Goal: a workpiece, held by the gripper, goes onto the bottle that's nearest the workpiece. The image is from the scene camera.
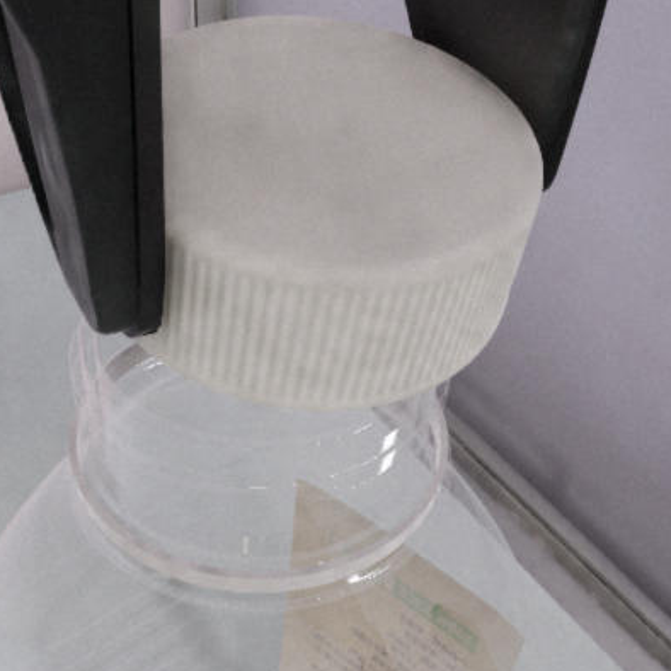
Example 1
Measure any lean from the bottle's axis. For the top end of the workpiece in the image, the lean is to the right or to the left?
right
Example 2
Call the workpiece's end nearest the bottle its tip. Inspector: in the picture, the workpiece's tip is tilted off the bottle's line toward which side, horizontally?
Left
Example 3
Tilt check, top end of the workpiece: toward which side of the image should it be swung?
Left
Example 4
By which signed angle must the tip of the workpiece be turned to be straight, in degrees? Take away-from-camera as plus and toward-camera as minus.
-9°
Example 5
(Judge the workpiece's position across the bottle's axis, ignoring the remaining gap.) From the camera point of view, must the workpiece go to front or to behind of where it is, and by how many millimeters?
To front, 4.6 mm
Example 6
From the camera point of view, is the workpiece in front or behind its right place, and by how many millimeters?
Behind, 4.6 mm
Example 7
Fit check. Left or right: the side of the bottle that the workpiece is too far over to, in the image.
Right
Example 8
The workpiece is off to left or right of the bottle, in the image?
Right
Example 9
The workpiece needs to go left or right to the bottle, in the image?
Left
